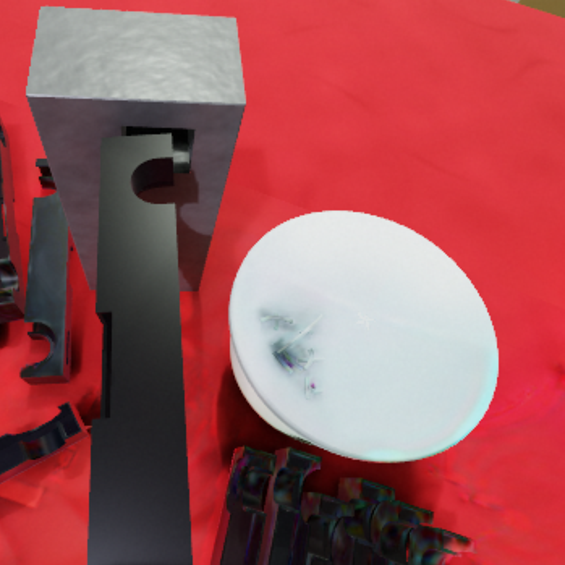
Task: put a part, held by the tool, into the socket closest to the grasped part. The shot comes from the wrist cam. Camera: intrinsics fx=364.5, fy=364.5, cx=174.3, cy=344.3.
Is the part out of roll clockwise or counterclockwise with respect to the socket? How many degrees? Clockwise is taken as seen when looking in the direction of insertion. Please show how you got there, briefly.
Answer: Across its leading end, its midline runs from [106, 158] to [172, 154]
Matched to the socket, that would run from [106, 156] to [172, 157]
So it's rolled about 5° counterclockwise
=> Counterclockwise, 5 deg
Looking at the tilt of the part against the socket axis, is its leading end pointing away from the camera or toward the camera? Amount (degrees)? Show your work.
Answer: If it were straight, the part would be seen about 43° from end-on
It's seen about 44° from end-on
Its tail end leans 44 - 43 = 1° away from the camera, so its leading end points toward the camera
=> Toward, 1 deg
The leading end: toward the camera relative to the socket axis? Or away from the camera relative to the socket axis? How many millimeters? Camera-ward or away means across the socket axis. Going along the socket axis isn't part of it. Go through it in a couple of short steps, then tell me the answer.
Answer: Leading end at [139, 156], socket at [157, 151]
Gap along the axis ≈ 11.4 mm
Pushed straight in, it lands at [140, 137]
Its miss has a component of 13.4 px toward the camera
Scale that way ≈ 1.88 px/mm
Offset = 13.4 / 1.88 = 7.1 mm
=> Toward, 7.1 mm
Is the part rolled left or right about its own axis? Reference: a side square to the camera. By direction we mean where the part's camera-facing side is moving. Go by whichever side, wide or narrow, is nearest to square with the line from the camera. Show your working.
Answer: Across its leading end, its midline runs from [106, 158] to [172, 154]
Square to the camera, that would run from [106, 155] to [172, 157]
So it's rolled about 6° left
=> Left
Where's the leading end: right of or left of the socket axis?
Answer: Left
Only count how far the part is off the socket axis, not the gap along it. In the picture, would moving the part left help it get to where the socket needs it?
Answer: No
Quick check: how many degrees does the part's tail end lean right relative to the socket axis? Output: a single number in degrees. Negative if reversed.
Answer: 1
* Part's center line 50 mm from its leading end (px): [140, 255]
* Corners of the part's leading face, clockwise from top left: [101, 137], [171, 133], [173, 173], [111, 177]
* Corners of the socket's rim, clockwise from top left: [120, 125], [195, 129], [189, 173], [124, 171]
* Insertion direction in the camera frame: [-0.02, -0.94, 0.34]
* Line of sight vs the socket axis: 42 deg
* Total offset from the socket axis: 10.8 mm
